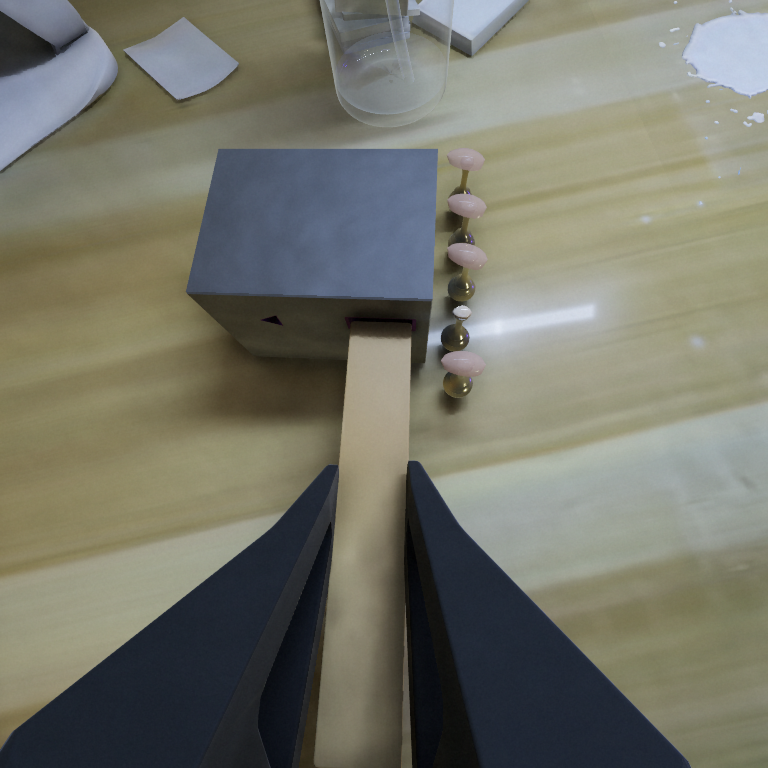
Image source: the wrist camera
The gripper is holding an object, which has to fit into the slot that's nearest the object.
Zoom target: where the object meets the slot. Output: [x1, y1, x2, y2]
[250, 280, 530, 560]
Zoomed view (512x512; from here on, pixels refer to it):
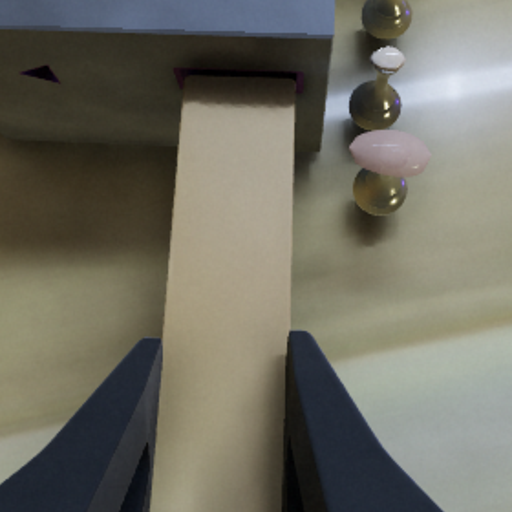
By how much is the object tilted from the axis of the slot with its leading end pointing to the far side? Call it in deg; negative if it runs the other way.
5
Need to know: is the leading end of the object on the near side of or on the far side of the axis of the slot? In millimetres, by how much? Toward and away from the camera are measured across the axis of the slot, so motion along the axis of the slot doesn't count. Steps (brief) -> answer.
Leading end at (240, 86), slot at (239, 80)
Gap along the axis ≈ 1.1 mm
Pushed straight in, it lands at (240, 80)
Its miss has a component of 0.6 px to the near side
Scale that way ≈ 2.35 px/mm
Offset = 0.6 / 2.35 = 0.3 mm
So: 0.3 mm to the near side
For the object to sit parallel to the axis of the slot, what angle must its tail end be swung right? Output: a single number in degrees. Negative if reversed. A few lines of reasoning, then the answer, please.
Leading end at (240, 86)
50 mm back along its center line: (224, 371)
If it were straight, that would be at (218, 373)
The difference has a component of 5.9 px right
At about 6.37 px/mm, that's 5.9 / 6.37 = 0.9 mm
Its tail end leans asin(0.9 / 50) = 1° that way, so its leading end points left
So: -1
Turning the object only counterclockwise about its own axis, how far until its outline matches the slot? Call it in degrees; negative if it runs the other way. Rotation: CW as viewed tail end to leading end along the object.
2
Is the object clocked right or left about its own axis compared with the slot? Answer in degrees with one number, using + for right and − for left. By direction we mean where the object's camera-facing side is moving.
2
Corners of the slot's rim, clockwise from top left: (179, 68), (297, 72), (296, 92), (186, 88)
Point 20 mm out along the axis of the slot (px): (231, 187)
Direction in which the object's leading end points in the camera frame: [0.04, -0.93, 0.36]
